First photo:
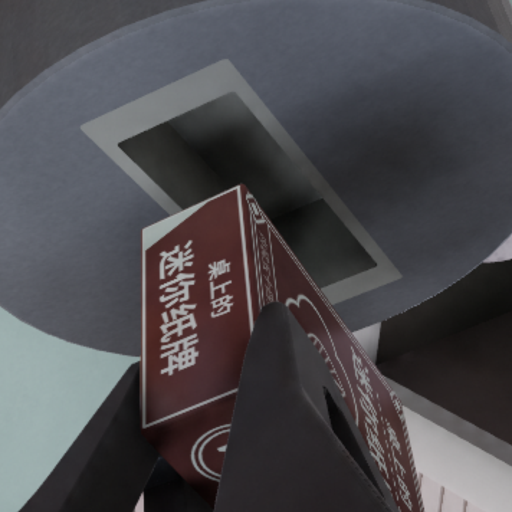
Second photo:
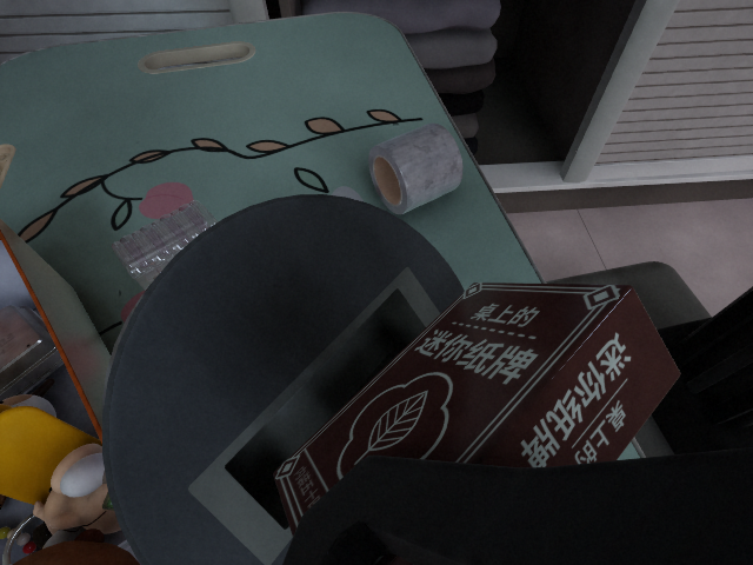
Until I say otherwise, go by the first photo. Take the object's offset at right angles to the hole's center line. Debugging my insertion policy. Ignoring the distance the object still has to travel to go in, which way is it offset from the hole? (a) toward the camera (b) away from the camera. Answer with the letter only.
b

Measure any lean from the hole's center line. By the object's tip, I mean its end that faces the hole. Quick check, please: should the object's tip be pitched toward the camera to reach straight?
Yes

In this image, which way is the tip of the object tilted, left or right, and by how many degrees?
Right, 4 degrees
